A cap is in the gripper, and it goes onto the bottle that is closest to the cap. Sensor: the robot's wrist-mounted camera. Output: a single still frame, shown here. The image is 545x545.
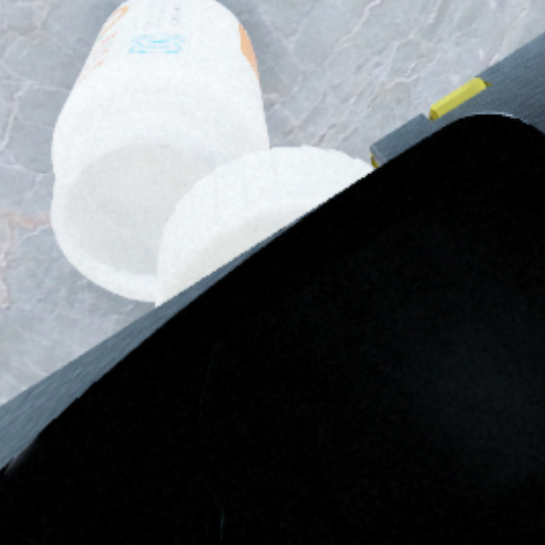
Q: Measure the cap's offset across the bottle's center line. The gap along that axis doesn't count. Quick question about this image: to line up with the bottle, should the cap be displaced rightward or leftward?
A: It should be displaced leftward.

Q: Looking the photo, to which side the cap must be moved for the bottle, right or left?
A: Left
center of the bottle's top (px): (155, 225)
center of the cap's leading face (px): (289, 261)
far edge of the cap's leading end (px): (284, 353)
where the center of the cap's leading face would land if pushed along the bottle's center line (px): (281, 219)
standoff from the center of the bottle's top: 13 mm
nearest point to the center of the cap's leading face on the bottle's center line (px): (150, 269)
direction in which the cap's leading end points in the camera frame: [-0.10, -0.58, 0.81]

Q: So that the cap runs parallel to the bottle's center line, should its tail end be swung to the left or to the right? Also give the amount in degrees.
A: 0.5° left
